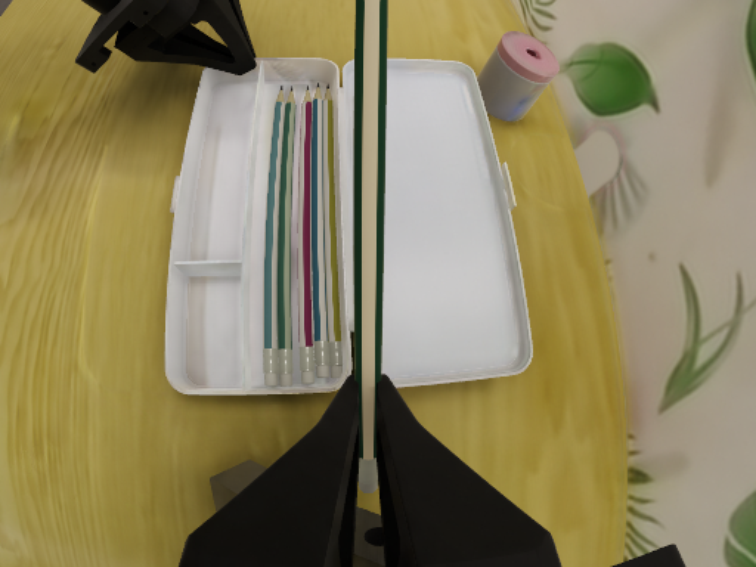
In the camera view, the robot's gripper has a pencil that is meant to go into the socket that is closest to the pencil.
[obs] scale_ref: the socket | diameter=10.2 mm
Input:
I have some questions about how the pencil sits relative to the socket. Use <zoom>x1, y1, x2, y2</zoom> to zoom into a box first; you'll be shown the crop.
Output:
<zoom>260, 347, 480, 567</zoom>
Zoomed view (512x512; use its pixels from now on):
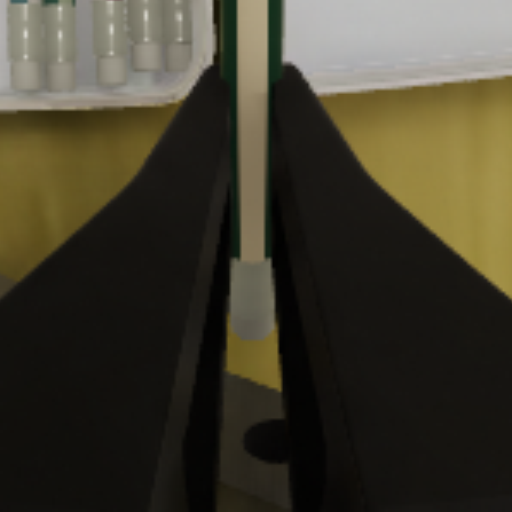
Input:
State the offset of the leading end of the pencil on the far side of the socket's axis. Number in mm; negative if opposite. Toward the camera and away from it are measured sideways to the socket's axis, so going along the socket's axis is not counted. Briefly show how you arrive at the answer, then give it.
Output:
Leading end at [252, 327], socket at [278, 440]
Gap along the axis ≈ 11.8 mm
Pushed straight in, it lands at [252, 386]
Its miss has a component of 54.2 px away from the camera
Scale that way ≈ 3.98 px/mm
Offset = 54.2 / 3.98 = 13.6 mm
Final answer: 13.6
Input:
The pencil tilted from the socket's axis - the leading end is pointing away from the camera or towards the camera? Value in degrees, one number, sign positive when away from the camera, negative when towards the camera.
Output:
16
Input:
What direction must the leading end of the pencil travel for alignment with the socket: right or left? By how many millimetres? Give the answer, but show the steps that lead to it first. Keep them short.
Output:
Leading end at [252, 327], socket at [278, 440]
Gap along the axis ≈ 11.8 mm
Pushed straight in, it lands at [252, 386]
Its miss has a component of 26.2 px left
Scale that way ≈ 6.7 px/mm
Offset = 26.2 / 6.7 = 3.9 mm
Final answer: right, 3.9 mm
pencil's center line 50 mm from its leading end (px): [252, 57]
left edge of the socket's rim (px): [241, 440]
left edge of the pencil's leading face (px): [230, 326]
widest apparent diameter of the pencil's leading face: 44 px
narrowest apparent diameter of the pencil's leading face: 32 px
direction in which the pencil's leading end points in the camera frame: [-0.01, 0.94, 0.34]
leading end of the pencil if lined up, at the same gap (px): [279, 379]
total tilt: 16°
